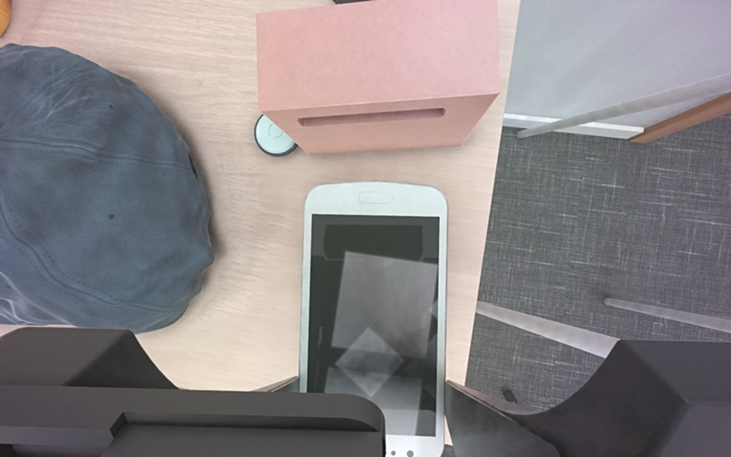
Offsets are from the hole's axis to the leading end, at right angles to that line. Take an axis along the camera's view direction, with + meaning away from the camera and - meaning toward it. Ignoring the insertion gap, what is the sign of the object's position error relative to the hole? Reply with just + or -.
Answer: -

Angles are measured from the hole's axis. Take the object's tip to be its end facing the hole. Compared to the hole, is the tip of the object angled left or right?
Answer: Right.

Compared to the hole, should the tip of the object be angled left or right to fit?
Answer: Left.

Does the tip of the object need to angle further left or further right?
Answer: Further left

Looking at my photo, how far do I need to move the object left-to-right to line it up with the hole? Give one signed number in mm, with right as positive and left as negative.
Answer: -2 mm
